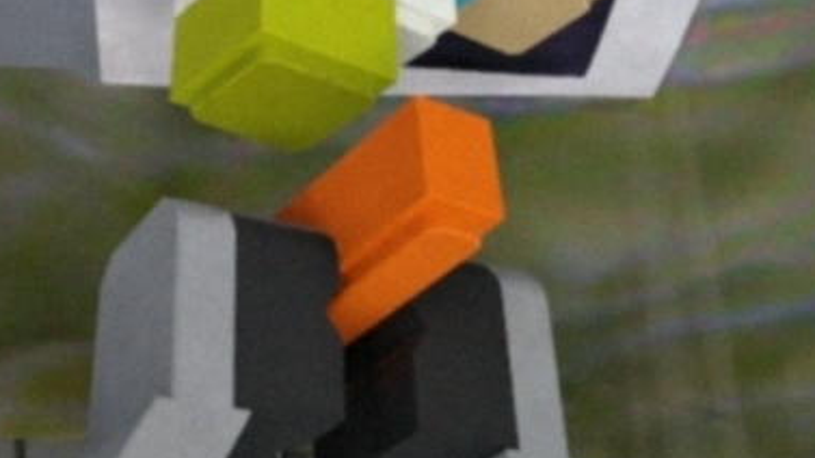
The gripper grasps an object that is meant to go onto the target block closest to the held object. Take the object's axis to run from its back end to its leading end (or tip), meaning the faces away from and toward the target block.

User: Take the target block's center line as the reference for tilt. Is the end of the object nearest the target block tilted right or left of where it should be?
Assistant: left
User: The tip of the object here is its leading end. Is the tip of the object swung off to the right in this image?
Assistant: No.
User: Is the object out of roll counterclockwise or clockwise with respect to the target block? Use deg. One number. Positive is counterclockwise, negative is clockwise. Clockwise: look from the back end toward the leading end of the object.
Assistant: 3
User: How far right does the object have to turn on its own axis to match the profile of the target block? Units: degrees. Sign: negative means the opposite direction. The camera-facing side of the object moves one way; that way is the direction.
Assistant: 3
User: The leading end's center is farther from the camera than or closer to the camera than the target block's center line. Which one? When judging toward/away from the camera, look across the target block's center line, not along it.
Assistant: Closer
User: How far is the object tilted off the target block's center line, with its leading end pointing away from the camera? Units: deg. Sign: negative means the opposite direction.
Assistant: 5
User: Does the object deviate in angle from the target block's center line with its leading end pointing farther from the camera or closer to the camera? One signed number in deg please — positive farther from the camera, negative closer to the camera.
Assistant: 5
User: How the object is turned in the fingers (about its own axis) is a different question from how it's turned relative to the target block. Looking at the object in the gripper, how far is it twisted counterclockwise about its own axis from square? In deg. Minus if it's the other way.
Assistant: -6
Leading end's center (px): (345, 196)
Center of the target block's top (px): (283, 109)
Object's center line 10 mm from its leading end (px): (353, 297)
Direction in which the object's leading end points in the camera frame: [-0.07, -0.75, 0.65]
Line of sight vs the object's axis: 59°
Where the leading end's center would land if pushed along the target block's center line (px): (344, 98)
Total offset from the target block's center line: 6 mm
